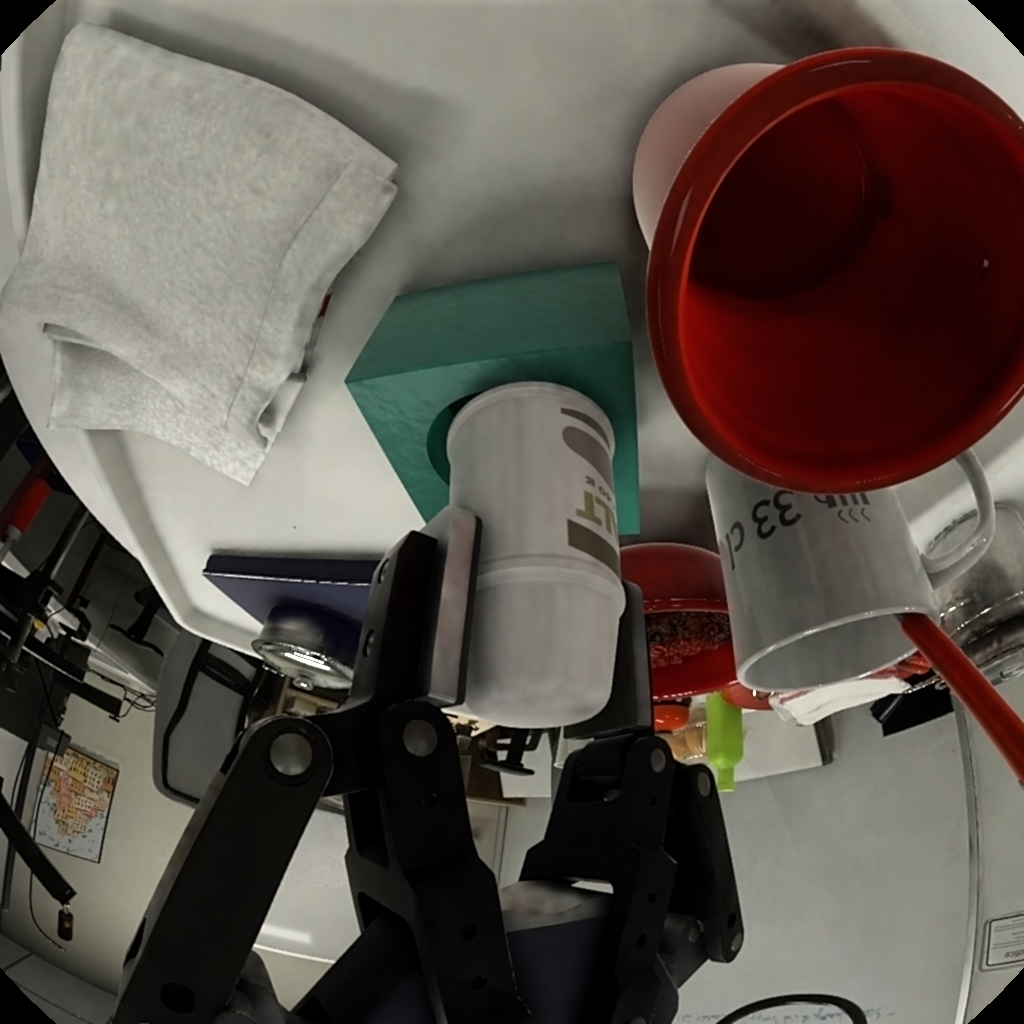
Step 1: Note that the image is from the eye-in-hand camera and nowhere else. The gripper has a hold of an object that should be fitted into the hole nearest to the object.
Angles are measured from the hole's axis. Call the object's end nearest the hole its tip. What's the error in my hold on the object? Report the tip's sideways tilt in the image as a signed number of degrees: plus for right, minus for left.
-6°

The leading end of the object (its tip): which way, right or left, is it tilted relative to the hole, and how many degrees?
Left, 6°

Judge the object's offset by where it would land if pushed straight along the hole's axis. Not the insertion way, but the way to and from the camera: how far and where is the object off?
10 mm too close to the camera

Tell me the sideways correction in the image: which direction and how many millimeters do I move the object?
Left, 5 mm

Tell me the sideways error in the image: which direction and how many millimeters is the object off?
Right, 5 mm
